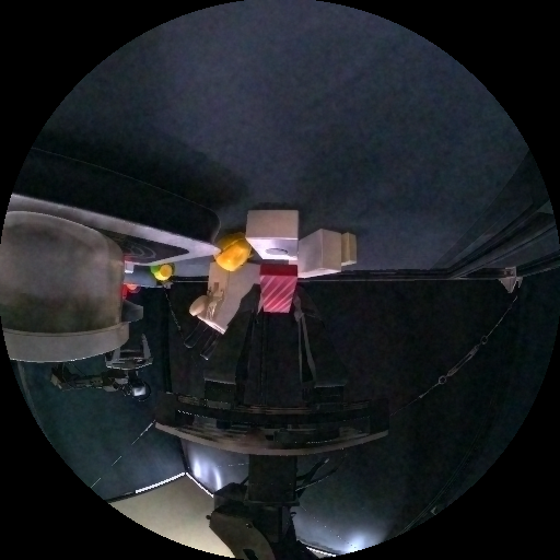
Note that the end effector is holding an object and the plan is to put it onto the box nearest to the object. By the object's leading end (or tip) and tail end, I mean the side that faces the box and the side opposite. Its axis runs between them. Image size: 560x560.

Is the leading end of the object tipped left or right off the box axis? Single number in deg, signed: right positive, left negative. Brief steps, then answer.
Leading end at (277, 287)
10 mm back along its center line: (277, 298)
If it were straight, that would be at (277, 299)
The difference has a component of 0.2 px right
At about 1.23 px/mm, that's 0.2 / 1.23 = 0.2 mm
Its tail end leans asin(0.2 / 10) = 1° that way, so its leading end points left
=> -1
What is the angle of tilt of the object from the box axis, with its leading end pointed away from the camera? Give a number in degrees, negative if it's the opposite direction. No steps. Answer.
22
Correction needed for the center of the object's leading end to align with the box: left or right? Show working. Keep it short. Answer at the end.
Leading end at (277, 287), box at (276, 252)
Gap along the axis ≈ 28.9 mm
Pushed straight on, it lands at (279, 253)
Its miss has a component of 2.7 px right
Scale that way ≈ 1.19 px/mm
Offset = 2.7 / 1.19 = 2.3 mm
=> Left
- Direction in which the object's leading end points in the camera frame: [0.02, -0.89, 0.46]
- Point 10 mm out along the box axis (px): (276, 264)
